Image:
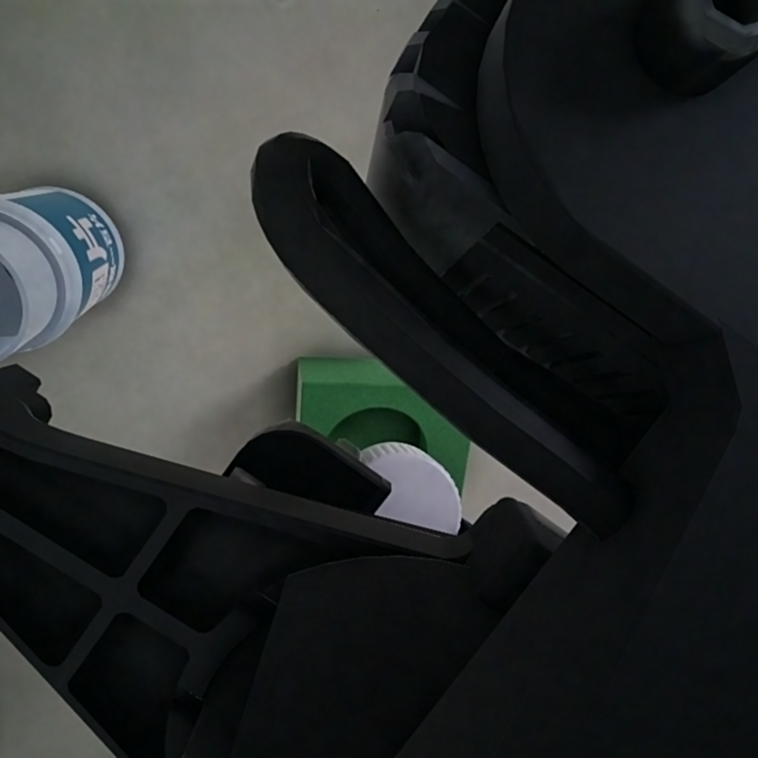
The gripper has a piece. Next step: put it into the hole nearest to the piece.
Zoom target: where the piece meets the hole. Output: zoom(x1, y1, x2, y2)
zoom(230, 330, 500, 600)
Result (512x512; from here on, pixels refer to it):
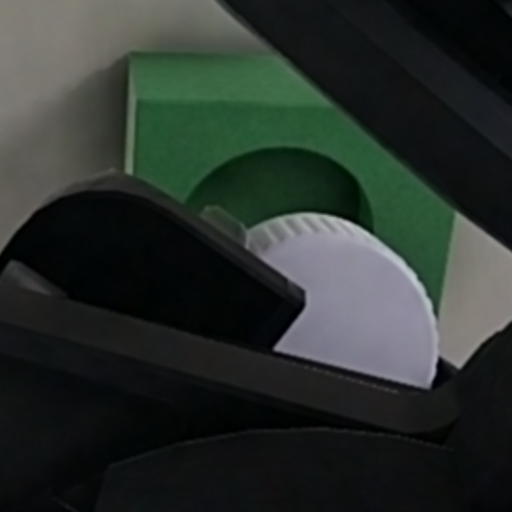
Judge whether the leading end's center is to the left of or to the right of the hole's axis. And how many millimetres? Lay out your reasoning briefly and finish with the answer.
Leading end at (303, 322), hole at (275, 239)
Gap along the axis ≈ 26.7 mm
Pushed straight in, it lands at (275, 241)
Its miss has a component of 0.2 px right
Scale that way ≈ 5.4 px/mm
Offset = 0.2 / 5.4 = 0.0 mm
=> 0.0 mm
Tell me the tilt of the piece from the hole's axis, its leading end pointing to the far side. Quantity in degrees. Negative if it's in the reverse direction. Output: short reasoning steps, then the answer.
If it were straight, the piece would be seen about 36° from end-on
It's seen about 17° from end-on
Its rear end leans 36 - 17 = 19° to the near side, so its leading end points to the far side
=> 19
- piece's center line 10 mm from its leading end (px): (313, 337)
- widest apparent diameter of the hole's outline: 203 px
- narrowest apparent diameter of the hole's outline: 175 px
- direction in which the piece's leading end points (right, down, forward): [-0.14, -0.03, 0.99]
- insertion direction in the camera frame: [-0.17, -0.37, 0.92]
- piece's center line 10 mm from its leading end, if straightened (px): (315, 358)
